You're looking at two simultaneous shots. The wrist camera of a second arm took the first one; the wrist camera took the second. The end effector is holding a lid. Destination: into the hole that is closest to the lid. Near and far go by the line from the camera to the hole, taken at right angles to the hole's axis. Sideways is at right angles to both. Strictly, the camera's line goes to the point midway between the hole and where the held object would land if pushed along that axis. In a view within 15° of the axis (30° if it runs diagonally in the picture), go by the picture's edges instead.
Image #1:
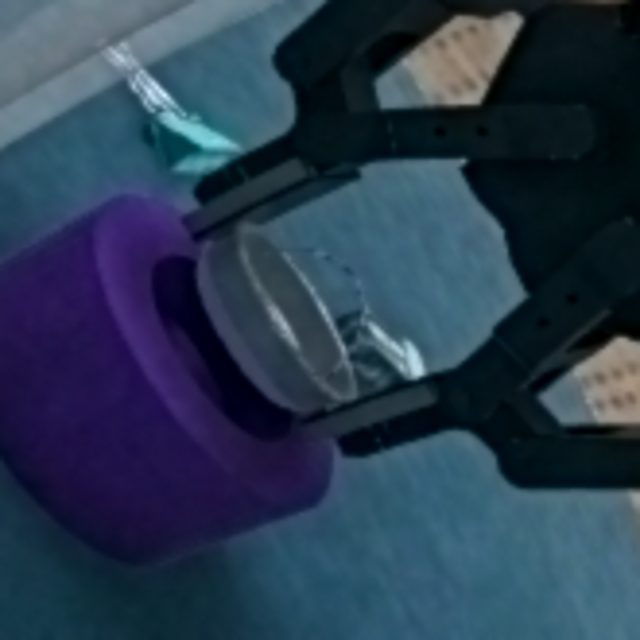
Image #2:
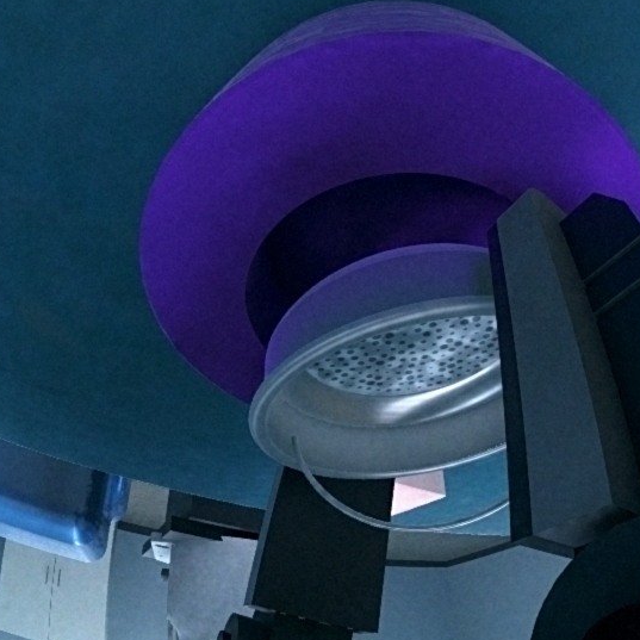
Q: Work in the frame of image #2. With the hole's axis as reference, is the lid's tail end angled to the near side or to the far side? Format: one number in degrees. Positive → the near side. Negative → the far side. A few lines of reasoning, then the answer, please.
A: Leading end at (414, 336)
30 mm back along its center line: (456, 521)
If it were straight, that would be at (434, 521)
The difference has a component of 4.6 px to the far side
At about 1.87 px/mm, that's 4.6 / 1.87 = 2.5 mm
Its tail end leans asin(2.5 / 30) = 5° that way, so its leading end points to the near side
=> -5
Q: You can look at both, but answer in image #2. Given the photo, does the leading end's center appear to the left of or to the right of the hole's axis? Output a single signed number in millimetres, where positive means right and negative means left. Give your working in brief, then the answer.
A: Leading end at (414, 336), hole at (404, 314)
Gap along the axis ≈ 5.3 mm
Pushed straight in, it lands at (411, 312)
Its miss has a component of 7.5 px right
Scale that way ≈ 5.91 px/mm
Offset = 7.5 / 5.91 = 1.3 mm
=> +1.3
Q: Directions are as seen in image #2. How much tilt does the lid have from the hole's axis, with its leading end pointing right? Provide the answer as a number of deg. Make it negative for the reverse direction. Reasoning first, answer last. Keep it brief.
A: Leading end at (414, 336)
30 mm back along its center line: (456, 521)
If it were straight, that would be at (434, 521)
The difference has a component of 22.6 px right
At about 7.76 px/mm, that's 22.6 / 7.76 = 2.9 mm
Its tail end leans asin(2.9 / 30) = 6° that way, so its leading end points left
=> -6
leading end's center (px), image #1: (243, 334)
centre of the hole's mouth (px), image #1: (225, 346)
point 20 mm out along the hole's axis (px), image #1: (298, 316)
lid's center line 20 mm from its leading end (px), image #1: (320, 304)
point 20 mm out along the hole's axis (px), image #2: (414, 418)
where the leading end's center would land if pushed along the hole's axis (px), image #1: (224, 342)
